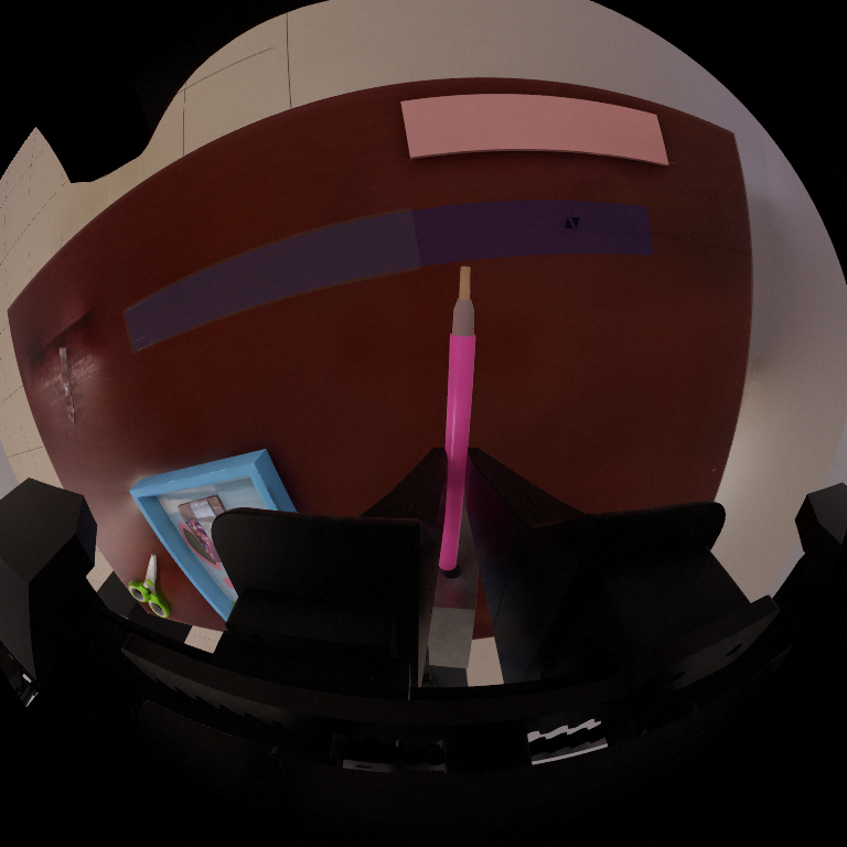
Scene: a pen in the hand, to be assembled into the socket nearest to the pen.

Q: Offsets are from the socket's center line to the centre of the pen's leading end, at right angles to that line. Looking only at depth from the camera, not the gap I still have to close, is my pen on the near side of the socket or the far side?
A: It's on the far side.
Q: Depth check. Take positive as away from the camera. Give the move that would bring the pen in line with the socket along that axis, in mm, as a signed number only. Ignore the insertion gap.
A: -2.0
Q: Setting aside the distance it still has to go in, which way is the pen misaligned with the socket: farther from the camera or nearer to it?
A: Farther
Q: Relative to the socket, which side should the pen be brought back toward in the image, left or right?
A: Right
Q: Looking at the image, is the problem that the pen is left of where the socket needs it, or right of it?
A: It's left of it.
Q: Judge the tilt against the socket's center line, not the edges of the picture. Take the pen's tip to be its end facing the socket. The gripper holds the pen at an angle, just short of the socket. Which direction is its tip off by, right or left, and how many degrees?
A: Left, 3 degrees
